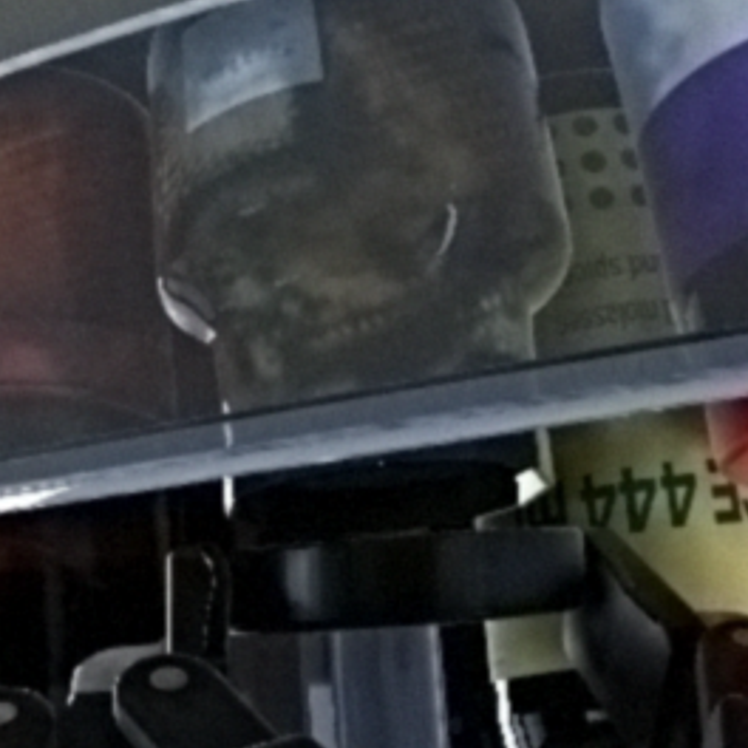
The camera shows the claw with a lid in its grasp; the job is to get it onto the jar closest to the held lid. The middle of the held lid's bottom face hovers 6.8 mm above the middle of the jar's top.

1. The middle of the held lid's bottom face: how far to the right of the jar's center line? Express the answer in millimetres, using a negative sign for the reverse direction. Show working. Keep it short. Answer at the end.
Leading end at [392, 544], jar at [389, 504]
Gap along the axis ≈ 6.8 mm
Pushed straight on, it lands at [389, 501]
Its miss has a component of 0.5 px to the left
Scale that way ≈ 6.34 px/mm
Offset = 0.5 / 6.34 = 0.1 mm
Answer: -0.1
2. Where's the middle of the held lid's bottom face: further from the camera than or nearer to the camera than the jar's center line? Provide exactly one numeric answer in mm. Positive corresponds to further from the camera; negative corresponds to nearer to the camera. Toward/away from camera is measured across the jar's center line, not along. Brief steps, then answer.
Leading end at [392, 544], jar at [389, 504]
Gap along the axis ≈ 6.8 mm
Pushed straight on, it lands at [389, 501]
Its miss has a component of 3.0 px nearer to the camera
Scale that way ≈ 1.33 px/mm
Offset = 3.0 / 1.33 = 2.3 mm
Answer: -2.3
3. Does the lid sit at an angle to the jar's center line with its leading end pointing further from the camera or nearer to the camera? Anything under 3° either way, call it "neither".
Nearer
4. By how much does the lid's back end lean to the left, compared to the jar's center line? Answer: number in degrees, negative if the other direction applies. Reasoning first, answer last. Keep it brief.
Leading end at [392, 544]
10 mm back along its center line: [397, 608]
If it were straight, that would be at [397, 608]
The difference has a component of 0.9 px to the left
At about 6.48 px/mm, that's 0.9 / 6.48 = 0.1 mm
Its back end leans asin(0.1 / 10) = 1° that way, so its leading end points to the right
Answer: 1
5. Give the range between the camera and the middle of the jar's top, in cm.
17.4 cm
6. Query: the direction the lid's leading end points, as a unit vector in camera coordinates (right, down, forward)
[-0.06, -0.99, 0.11]
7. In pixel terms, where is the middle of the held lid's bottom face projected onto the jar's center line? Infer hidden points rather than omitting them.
[393, 546]
